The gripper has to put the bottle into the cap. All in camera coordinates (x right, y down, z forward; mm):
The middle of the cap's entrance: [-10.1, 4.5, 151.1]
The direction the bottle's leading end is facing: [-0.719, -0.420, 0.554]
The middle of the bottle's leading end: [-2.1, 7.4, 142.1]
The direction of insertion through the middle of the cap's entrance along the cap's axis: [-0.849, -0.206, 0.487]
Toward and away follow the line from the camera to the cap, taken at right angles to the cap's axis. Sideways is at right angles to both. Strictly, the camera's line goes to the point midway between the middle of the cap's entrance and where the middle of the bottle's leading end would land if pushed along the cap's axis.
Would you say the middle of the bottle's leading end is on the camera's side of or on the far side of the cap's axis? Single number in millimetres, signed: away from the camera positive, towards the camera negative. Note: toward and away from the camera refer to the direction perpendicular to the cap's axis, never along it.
-4
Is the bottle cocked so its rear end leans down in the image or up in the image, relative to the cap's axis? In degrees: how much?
down, 14°
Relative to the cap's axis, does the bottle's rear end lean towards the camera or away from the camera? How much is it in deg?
towards, 5°
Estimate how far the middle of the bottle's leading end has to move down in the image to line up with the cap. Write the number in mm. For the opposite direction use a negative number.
-1
